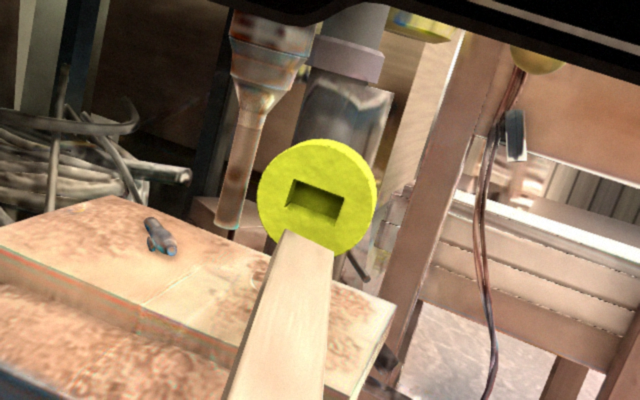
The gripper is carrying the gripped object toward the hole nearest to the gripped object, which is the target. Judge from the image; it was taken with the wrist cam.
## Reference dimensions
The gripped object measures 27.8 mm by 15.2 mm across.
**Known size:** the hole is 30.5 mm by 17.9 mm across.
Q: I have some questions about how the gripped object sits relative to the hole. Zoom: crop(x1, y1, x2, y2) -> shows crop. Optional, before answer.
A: crop(210, 130, 410, 330)
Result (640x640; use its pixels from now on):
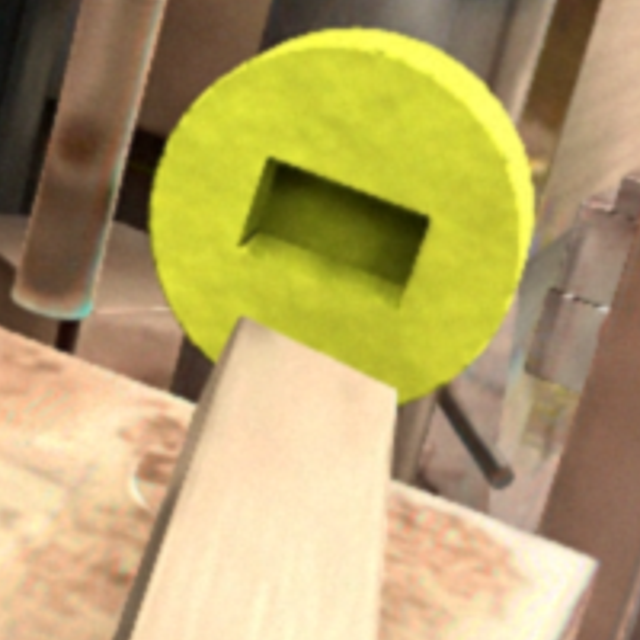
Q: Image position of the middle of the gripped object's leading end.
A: (299, 391)
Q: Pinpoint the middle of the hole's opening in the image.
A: (332, 233)
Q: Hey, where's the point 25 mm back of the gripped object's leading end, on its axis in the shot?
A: (285, 452)
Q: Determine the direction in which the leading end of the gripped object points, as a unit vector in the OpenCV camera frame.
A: [0.05, -0.27, 0.96]
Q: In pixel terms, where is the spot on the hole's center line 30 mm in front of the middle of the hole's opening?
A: (300, 272)
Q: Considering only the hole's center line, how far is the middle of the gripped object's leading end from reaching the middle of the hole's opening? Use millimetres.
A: 34 mm
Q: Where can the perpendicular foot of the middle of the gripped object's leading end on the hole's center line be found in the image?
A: (295, 279)
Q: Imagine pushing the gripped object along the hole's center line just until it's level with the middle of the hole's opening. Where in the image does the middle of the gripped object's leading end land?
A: (336, 335)
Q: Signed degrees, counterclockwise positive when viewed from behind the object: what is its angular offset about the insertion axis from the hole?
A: -7
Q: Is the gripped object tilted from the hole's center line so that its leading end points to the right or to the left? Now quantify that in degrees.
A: Left, 6°
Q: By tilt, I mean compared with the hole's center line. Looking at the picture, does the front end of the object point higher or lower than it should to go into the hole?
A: higher
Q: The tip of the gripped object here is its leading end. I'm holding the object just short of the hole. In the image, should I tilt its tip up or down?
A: Down
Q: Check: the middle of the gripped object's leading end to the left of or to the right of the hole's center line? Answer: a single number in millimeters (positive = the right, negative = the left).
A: 1
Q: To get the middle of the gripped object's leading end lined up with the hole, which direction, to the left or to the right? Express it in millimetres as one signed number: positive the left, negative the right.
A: 1
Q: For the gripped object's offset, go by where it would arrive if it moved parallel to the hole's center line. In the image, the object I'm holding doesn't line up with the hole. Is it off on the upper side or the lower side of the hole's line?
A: lower
